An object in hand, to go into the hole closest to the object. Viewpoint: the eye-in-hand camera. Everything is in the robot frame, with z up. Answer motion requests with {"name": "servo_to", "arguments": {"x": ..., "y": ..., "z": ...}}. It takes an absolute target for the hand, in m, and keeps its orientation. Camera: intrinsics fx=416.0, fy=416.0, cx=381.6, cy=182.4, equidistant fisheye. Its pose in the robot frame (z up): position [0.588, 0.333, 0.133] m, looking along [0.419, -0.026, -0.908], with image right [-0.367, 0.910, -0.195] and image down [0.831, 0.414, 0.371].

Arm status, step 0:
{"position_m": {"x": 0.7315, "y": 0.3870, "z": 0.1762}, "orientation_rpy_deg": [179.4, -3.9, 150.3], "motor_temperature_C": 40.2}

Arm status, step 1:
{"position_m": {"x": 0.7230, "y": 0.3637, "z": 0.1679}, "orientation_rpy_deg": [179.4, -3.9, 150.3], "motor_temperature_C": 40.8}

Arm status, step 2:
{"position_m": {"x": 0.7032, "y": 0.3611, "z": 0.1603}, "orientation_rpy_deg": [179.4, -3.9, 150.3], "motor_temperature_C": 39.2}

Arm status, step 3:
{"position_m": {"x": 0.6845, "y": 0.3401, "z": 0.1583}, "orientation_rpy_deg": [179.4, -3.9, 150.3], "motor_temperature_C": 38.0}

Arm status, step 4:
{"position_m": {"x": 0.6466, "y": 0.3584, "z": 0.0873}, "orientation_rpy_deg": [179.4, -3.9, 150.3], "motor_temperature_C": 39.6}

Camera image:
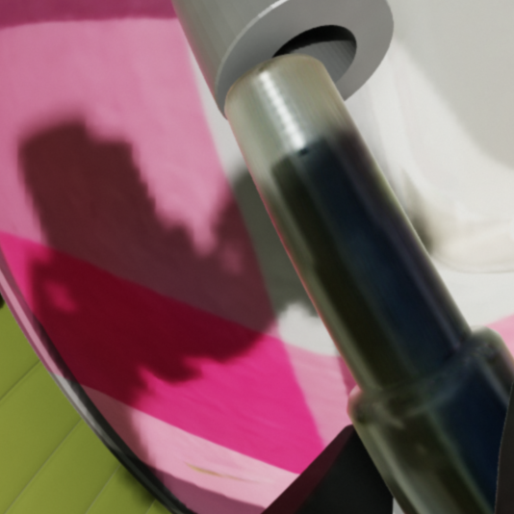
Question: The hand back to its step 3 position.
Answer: {"name": "servo_to", "arguments": {"x": 0.6845, "y": 0.3401, "z": 0.1583}}
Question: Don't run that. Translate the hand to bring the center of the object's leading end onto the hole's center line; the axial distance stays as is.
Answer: {"name": "servo_to", "arguments": {"x": 0.6435, "y": 0.3641, "z": 0.0795}}
